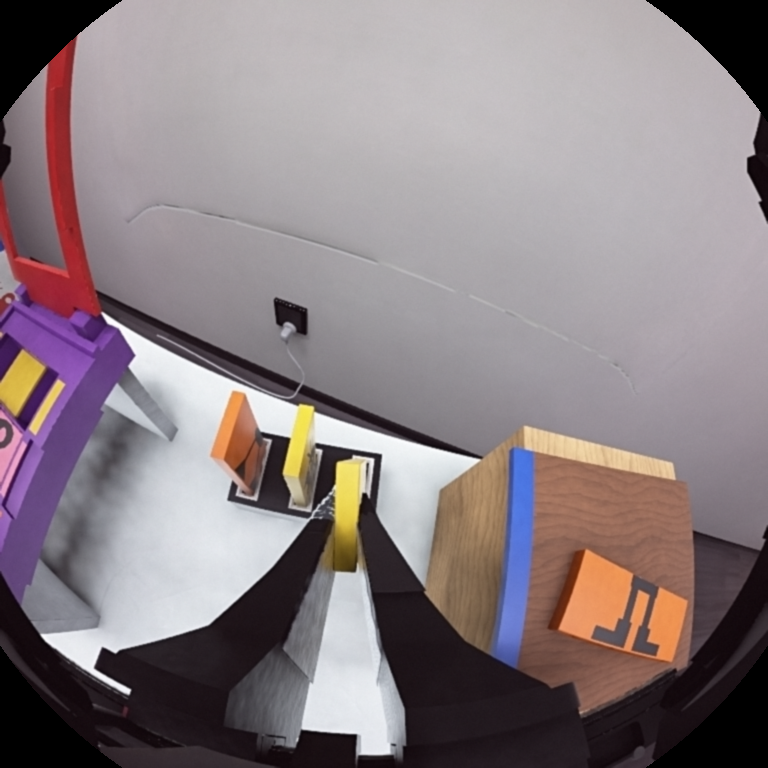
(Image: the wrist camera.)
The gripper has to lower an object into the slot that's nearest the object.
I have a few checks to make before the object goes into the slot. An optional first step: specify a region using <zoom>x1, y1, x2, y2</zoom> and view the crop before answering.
<zoom>190, 290, 470, 570</zoom>
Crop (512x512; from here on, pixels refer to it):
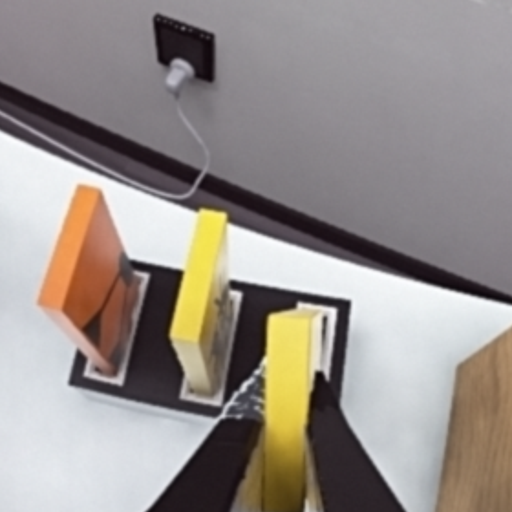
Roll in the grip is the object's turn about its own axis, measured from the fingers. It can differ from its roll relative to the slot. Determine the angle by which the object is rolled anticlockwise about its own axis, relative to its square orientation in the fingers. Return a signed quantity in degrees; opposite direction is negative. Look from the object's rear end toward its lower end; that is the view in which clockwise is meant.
-1.6
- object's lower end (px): (309,361)
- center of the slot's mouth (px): (310,361)
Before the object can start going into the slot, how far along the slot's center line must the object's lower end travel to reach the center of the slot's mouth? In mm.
Can't tell exactly from nearly end-on: about 6 to 27 mm. A side view would settle it.
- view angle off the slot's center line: 14.8 degrees
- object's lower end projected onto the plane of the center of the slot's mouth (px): (304,372)
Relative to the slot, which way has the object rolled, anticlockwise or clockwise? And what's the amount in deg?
anticlockwise, 5.4 degrees
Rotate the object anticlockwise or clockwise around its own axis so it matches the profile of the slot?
clockwise
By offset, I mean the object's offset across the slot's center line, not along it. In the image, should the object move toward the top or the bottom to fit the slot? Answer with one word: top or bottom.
top
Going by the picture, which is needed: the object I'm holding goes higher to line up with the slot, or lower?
higher
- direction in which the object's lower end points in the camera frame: [-0.03, 0.22, 0.98]
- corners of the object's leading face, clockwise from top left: (300,307), (323,309), (318,414), (296,413)
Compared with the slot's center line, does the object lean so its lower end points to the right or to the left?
right
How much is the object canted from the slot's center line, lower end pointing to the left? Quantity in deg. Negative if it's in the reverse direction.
-7.6
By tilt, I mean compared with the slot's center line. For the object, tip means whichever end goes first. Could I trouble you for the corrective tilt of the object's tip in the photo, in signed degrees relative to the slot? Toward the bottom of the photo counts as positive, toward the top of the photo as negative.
+19.6°
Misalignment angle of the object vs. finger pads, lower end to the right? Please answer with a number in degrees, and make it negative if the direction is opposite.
0.0
